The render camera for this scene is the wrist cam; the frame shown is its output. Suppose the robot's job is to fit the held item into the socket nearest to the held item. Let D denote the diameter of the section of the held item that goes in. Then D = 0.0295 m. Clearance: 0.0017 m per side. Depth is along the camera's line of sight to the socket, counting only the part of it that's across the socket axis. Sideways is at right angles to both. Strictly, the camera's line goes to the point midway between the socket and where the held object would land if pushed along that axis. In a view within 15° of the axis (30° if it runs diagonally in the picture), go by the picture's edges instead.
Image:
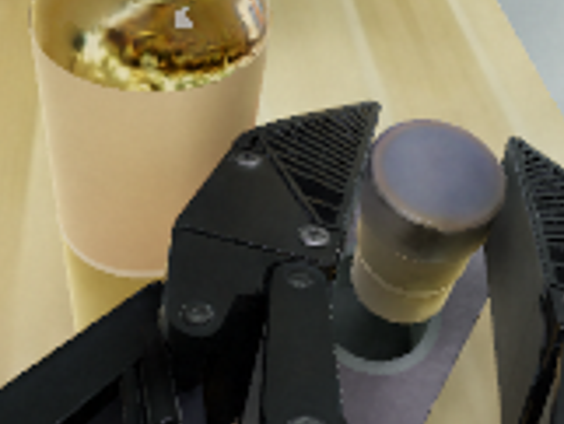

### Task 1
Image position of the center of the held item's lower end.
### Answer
(400, 277)

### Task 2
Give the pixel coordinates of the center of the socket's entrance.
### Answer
(375, 303)

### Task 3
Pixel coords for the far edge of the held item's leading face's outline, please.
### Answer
(417, 239)

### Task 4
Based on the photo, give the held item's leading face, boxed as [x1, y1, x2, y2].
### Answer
[351, 235, 448, 324]

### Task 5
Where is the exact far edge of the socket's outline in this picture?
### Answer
(396, 257)

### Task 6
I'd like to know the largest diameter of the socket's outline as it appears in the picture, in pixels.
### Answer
117 px

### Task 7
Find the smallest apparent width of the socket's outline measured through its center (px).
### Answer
104 px

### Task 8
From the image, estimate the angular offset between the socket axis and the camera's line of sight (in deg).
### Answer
30°

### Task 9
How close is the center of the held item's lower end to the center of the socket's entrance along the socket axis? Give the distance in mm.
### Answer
17 mm

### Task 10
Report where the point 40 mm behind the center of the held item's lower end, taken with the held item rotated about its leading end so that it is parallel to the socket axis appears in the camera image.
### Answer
(441, 189)

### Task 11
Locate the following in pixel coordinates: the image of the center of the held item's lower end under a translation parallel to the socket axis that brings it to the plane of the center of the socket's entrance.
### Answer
(386, 306)

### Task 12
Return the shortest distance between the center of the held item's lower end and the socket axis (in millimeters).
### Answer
3 mm

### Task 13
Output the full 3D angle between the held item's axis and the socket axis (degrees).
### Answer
4°
